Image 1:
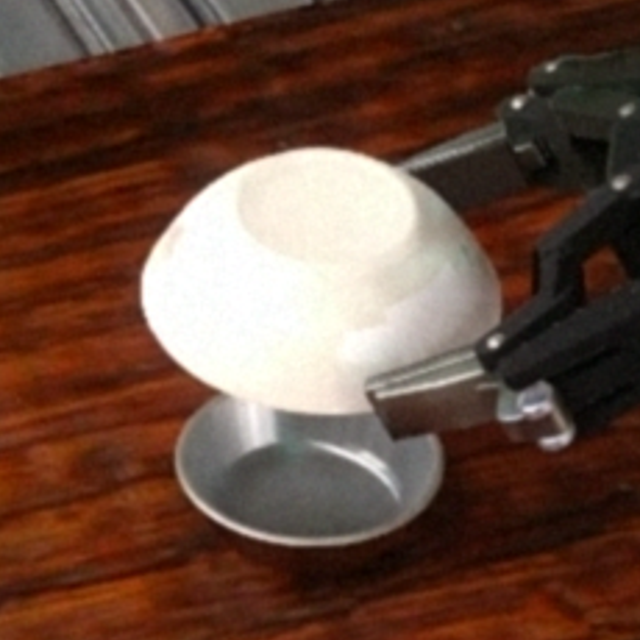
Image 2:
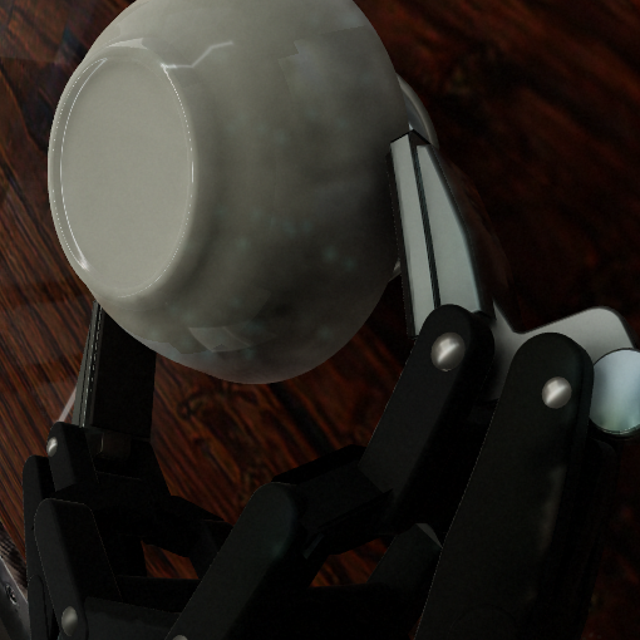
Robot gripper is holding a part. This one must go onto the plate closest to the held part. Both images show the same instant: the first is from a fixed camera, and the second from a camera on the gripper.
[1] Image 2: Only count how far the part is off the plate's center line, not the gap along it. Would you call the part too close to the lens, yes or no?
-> Yes
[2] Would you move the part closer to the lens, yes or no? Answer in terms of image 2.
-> No
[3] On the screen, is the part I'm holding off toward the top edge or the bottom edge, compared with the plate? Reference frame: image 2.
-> top
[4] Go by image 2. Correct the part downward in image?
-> Yes
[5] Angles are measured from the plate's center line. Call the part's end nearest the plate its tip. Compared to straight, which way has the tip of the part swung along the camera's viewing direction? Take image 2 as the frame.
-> Toward the camera
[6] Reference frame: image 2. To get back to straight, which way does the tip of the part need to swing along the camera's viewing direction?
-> Away from the camera
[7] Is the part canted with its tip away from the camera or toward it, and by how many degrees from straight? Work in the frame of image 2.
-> Tip toward the camera, 2°
